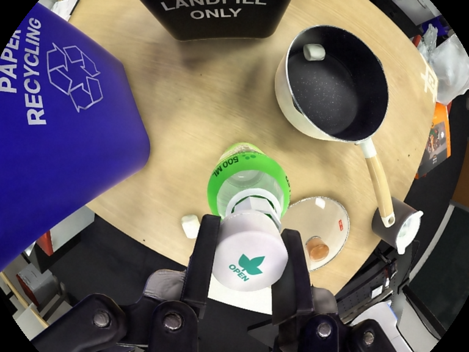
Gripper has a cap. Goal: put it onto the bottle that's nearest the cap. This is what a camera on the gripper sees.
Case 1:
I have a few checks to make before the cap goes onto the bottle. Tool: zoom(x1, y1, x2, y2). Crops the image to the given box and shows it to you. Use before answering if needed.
zoom(150, 160, 290, 300)
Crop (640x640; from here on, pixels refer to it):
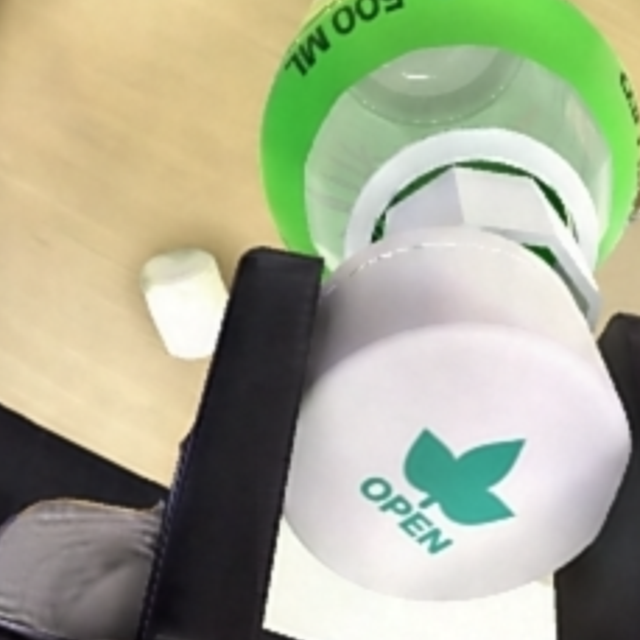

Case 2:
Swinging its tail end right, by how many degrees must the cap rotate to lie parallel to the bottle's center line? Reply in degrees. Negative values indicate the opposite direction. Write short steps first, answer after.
Leading end at (440, 360)
20 mm back along its center line: (455, 478)
If it were straight, that would be at (450, 489)
The difference has a component of 6.2 px right
At about 12.32 px/mm, that's 6.2 / 12.32 = 0.5 mm
Its tail end leans asin(0.5 / 20) = 1° that way, so its leading end points left
Final answer: -1

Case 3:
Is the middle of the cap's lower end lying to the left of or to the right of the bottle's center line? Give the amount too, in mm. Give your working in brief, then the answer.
Leading end at (440, 360), bottle at (488, 328)
Gap along the axis ≈ 2.9 mm
Pushed straight on, it lands at (438, 346)
Its miss has a component of 51.4 px left
Scale that way ≈ 9.54 px/mm
Offset = 51.4 / 9.54 = 5.4 mm
Final answer: 5.4 mm left

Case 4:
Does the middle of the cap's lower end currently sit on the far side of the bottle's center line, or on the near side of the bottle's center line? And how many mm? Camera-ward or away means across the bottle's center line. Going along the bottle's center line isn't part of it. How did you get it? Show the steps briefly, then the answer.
Leading end at (440, 360), bottle at (488, 328)
Gap along the axis ≈ 2.9 mm
Pushed straight on, it lands at (438, 346)
Its miss has a component of 10.5 px to the far side
Scale that way ≈ 7.98 px/mm
Offset = 10.5 / 7.98 = 1.3 mm
Final answer: 1.3 mm to the far side

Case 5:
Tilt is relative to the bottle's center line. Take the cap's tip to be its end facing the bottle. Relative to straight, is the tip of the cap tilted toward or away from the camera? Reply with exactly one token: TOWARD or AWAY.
AWAY
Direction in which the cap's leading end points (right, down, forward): [0.00, -0.17, 0.99]
